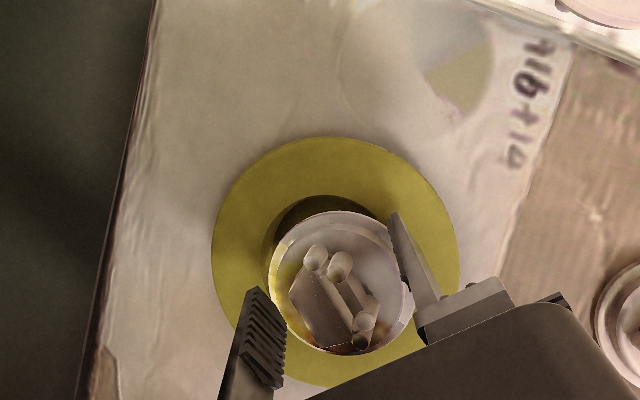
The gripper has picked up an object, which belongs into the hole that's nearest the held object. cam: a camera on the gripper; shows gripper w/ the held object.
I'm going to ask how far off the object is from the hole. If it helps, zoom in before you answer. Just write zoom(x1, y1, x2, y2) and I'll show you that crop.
zoom(200, 30, 570, 400)
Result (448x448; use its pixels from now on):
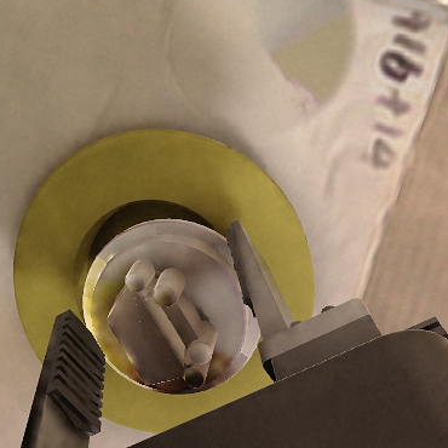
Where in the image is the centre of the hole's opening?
(152, 284)
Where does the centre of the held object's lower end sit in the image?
(171, 306)
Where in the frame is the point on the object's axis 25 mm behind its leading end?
(160, 333)
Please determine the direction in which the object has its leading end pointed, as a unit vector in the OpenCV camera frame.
[0.20, -0.18, 0.96]
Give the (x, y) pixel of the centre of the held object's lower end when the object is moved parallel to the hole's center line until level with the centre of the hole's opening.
(181, 293)
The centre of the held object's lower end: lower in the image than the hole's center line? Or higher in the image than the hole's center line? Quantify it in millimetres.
Lower, 2.9 mm
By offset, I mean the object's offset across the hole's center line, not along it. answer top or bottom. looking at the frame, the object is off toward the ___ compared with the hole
bottom
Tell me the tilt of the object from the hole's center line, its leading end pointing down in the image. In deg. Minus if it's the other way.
-5.5
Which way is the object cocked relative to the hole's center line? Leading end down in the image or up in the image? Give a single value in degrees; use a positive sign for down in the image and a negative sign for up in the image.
-5.5
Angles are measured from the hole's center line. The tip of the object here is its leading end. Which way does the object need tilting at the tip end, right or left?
Right
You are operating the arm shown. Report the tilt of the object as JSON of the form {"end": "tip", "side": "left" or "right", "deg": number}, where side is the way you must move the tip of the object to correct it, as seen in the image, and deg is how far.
{"end": "tip", "side": "right", "deg": 3.1}
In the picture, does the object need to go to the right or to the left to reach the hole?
It needs to go to the left.
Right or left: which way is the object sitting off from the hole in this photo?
right
